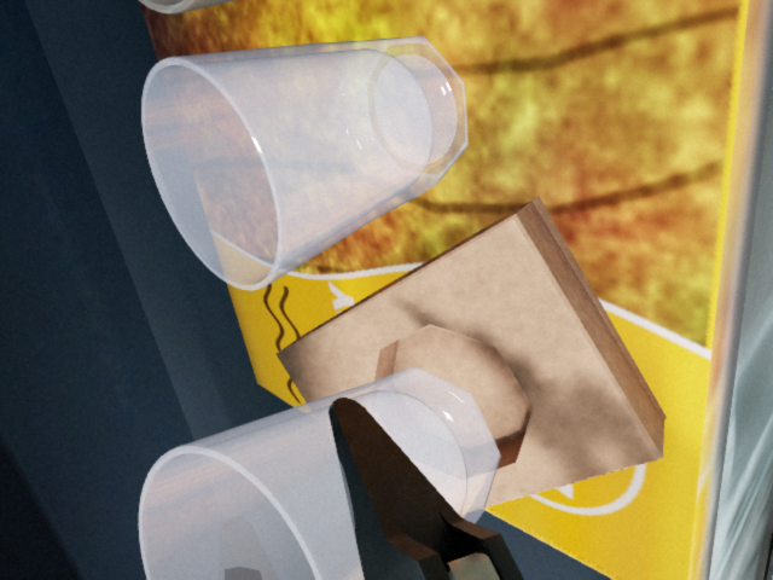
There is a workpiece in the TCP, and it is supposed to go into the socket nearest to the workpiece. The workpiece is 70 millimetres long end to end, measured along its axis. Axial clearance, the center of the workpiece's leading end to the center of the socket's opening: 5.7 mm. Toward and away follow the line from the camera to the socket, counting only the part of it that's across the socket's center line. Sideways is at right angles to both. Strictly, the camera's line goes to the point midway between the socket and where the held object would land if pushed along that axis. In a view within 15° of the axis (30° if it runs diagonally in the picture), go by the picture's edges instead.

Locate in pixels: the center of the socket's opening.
(446, 404)

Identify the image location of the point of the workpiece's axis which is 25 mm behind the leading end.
(375, 480)

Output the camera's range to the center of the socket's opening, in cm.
16.0 cm

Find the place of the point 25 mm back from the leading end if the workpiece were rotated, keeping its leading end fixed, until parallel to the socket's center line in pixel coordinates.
(391, 499)

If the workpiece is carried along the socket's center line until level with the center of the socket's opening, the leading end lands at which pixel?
(437, 431)

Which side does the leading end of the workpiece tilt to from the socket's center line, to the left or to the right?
Right

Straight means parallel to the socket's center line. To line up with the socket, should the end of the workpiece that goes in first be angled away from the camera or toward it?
toward

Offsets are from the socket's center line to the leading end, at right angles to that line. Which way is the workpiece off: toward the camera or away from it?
Away from the camera, 9 mm.

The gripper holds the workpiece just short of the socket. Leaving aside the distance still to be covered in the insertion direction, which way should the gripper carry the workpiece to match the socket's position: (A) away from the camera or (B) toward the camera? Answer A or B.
B
